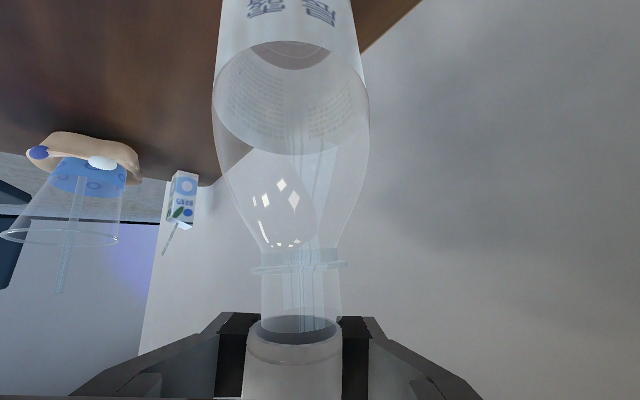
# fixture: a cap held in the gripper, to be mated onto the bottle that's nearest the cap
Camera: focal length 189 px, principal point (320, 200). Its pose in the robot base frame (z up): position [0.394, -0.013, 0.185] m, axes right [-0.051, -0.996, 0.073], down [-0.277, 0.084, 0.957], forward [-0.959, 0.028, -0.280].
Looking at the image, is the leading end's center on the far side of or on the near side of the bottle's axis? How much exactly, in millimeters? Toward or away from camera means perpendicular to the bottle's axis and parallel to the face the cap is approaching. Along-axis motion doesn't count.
Hard to tell from this view: probably between 8.0 mm to the near side and 13.0 mm to the far side. I'd look again from closer, or from another side.

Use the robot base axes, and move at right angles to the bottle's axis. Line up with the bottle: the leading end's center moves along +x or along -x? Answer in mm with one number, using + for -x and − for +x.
-3.6

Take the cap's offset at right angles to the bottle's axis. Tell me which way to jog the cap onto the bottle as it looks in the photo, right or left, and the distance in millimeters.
Right, 2.1 millimeters

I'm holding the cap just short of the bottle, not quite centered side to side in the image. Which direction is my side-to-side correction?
Rightward.

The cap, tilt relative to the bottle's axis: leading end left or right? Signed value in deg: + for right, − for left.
6

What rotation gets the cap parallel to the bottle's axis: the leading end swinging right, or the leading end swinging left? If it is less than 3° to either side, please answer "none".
left

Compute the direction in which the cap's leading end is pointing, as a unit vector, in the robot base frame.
[-0.01, -0.11, -0.99]

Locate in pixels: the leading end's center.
(296, 326)

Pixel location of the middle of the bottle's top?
(300, 270)

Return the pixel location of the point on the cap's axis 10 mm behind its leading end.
(294, 362)

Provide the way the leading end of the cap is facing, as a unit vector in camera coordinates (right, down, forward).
[0.03, -0.96, 0.29]

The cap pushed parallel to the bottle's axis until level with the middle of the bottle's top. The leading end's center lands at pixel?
(294, 270)
